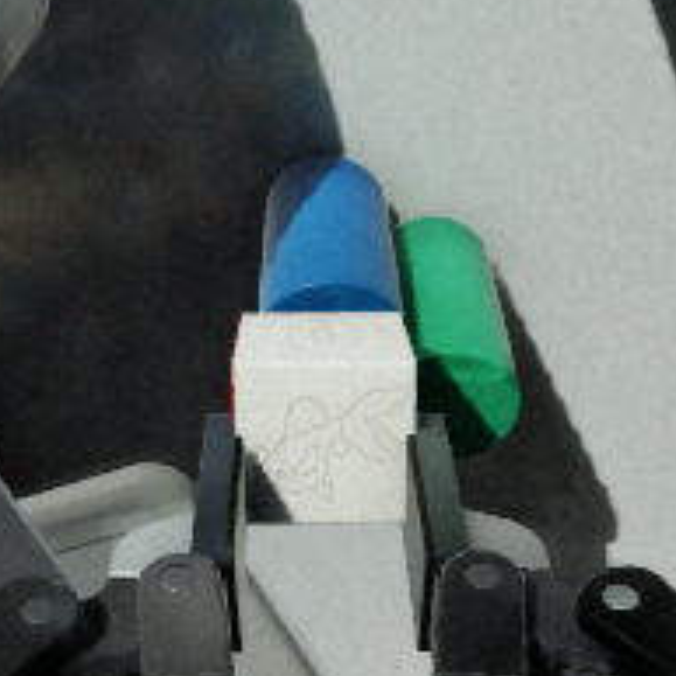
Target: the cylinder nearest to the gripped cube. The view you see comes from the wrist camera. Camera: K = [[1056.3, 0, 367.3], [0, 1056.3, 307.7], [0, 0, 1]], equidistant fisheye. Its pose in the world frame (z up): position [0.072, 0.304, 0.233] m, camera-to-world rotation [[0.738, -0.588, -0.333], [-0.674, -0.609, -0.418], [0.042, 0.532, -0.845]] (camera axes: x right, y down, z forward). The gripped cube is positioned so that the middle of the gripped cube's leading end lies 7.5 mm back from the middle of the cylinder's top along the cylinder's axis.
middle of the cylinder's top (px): [332, 344]
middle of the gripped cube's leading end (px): [322, 385]
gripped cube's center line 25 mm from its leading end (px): [324, 434]
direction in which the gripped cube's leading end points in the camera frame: [-0.05, -0.27, 0.96]
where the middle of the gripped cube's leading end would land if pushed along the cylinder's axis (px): [322, 363]
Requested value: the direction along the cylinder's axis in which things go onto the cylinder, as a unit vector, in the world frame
[0.00, 0.00, -1.00]
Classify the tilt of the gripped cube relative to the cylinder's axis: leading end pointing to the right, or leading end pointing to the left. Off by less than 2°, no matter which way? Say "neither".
neither
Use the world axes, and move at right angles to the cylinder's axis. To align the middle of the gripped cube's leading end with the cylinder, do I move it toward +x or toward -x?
+x
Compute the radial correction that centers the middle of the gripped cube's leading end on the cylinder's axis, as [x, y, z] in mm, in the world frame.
[4.5, 1.8, 0.0]
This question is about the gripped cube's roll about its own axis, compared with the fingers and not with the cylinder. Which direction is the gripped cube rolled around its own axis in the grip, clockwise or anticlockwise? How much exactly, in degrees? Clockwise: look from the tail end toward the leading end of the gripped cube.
anticlockwise, 0.4°
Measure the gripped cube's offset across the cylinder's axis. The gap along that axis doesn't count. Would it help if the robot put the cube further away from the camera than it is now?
No
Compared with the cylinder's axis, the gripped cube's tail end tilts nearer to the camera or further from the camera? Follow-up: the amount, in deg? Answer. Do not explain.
nearer, 16.6°
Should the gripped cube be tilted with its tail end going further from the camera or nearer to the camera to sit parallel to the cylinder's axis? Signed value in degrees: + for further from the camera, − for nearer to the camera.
16.6
